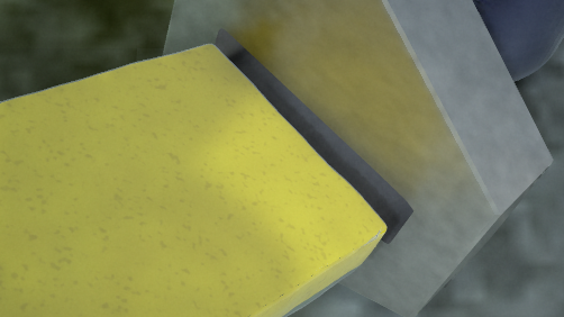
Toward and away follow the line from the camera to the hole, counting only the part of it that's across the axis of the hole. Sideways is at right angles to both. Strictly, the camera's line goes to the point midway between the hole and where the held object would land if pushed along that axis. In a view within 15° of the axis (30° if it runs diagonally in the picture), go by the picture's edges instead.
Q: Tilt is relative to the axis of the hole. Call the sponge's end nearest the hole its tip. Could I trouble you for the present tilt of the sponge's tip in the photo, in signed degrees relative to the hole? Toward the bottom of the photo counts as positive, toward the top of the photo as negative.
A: +9°
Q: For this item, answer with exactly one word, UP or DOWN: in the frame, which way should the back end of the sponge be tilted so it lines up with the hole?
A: DOWN
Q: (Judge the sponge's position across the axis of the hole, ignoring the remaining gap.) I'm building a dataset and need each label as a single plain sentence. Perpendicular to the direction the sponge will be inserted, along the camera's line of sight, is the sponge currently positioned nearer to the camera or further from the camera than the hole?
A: It is positioned further from the camera.
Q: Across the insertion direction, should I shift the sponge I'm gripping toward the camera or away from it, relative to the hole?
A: I should shift it toward the camera.
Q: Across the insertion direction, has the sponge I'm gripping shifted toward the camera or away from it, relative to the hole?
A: It has shifted away from the camera.
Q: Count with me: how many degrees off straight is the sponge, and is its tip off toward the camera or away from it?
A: 15 degrees, away from the camera.
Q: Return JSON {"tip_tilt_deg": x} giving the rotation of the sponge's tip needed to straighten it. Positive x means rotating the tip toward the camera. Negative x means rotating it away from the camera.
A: {"tip_tilt_deg": 15}
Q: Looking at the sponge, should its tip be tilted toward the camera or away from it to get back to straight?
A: toward
